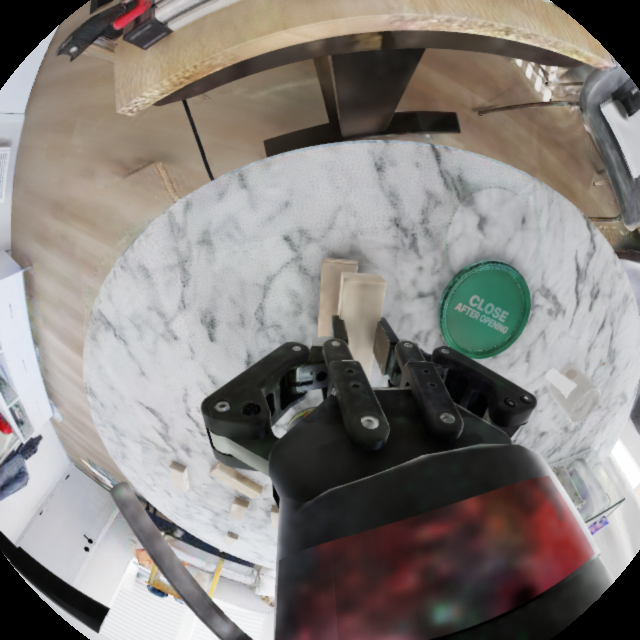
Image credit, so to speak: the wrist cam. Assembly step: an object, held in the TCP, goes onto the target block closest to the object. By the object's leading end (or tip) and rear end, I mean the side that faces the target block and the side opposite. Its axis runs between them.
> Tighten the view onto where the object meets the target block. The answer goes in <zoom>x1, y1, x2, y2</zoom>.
<zoom>250, 230, 470, 450</zoom>
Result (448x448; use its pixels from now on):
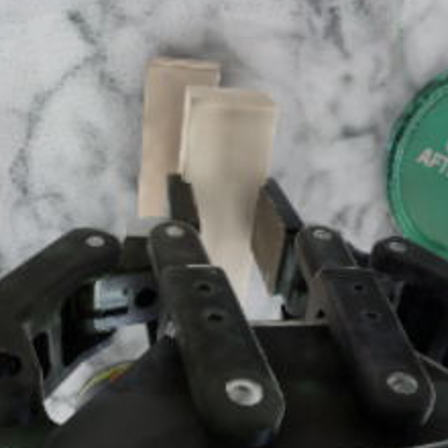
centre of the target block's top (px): x=174, y=170
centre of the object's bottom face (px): x=213, y=198
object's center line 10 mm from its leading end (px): x=217, y=213
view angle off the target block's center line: 23°
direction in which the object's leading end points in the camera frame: [-0.02, -0.44, 0.90]
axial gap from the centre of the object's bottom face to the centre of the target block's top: 18.6 mm
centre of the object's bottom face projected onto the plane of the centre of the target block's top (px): x=213, y=176
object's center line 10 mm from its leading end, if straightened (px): x=213, y=212

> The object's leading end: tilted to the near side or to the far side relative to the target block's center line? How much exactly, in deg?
2° to the near side

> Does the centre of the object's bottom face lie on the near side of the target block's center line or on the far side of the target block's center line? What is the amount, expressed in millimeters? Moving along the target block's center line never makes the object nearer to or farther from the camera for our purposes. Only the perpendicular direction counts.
1.3 mm to the far side

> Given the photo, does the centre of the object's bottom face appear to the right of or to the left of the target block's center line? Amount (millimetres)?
13.9 mm right

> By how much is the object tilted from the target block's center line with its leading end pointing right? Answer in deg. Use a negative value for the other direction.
-7

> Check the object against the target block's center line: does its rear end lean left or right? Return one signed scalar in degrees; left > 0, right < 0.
-7
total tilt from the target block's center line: 8°
